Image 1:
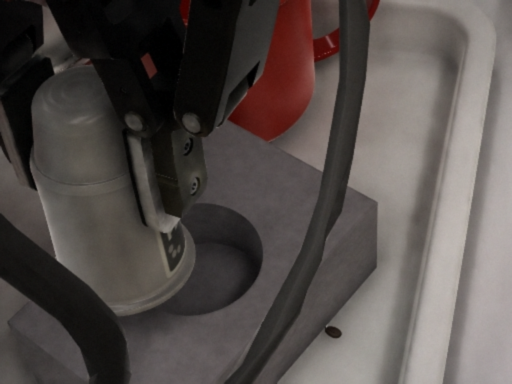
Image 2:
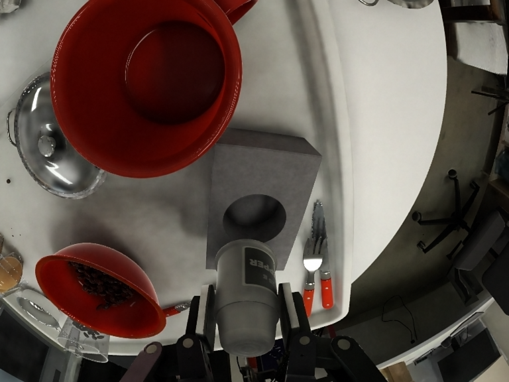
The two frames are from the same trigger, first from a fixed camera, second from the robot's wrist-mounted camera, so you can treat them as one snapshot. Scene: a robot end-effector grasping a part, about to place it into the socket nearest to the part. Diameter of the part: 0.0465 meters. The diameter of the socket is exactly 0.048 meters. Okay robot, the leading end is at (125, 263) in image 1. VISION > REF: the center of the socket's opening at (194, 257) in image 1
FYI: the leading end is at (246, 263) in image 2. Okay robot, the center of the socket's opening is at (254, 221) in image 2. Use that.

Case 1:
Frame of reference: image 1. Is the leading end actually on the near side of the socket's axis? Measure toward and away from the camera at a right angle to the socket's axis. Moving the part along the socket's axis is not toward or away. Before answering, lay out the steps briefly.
Image 1: leading end at (125, 263), socket at (194, 257)
Image 2: leading end at (246, 263), socket at (254, 221)
Let g be the gap along the axis, d the offset away from image 1's camera, and s the offset to the right in image 1
s ≈ -22.9 mm
In image 1 it looks 2.7 mm out along the axis: 0.59 g + 0.8 d + 0.04 s = 2.7
In image 2 it looks 29.3 mm out along the axis: 0.63 g - 0.63 d - 0.45 s = 29.3
Solving: g = 20.0 mm, d = -10.2 mm
Answer: Yes
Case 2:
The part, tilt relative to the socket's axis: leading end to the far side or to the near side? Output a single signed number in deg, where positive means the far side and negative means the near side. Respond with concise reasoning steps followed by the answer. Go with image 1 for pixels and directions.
If it were straight, the part would be seen about 37° from end-on
It's seen about 45° from end-on
Its tail end leans 45 - 37 = 8° to the far side, so its leading end points to the near side
Answer: -8
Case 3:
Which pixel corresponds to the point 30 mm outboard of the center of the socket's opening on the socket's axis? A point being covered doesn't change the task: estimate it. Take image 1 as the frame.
(182, 203)
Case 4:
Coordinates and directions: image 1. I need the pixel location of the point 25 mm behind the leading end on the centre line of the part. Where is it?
(111, 208)
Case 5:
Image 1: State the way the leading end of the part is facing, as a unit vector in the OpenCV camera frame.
[0.10, 0.74, 0.67]
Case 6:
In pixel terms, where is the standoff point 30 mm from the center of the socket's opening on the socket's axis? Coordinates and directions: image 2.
(260, 249)
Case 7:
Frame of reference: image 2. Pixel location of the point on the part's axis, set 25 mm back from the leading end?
(246, 287)
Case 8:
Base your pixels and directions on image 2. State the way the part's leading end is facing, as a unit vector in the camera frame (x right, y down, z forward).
[-0.04, -0.41, 0.91]
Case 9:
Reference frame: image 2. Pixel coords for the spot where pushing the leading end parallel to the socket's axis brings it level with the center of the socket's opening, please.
(243, 244)
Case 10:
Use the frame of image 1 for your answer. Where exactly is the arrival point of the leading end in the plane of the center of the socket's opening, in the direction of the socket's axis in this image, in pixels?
(135, 297)
